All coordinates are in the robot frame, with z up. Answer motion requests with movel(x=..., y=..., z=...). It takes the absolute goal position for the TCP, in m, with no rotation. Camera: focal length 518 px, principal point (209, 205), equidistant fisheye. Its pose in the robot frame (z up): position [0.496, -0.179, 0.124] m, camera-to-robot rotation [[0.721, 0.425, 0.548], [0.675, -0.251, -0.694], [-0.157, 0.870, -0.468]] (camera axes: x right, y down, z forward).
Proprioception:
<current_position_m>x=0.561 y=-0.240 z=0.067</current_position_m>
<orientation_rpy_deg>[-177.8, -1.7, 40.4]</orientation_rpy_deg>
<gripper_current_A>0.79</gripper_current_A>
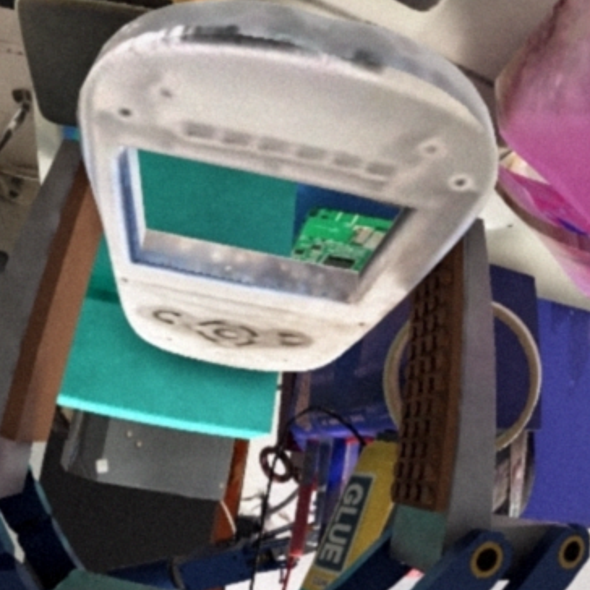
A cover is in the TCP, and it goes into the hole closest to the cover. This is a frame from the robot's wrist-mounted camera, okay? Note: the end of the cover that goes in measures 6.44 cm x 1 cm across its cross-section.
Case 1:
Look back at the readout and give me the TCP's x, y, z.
x=0.561 y=-0.240 z=0.067
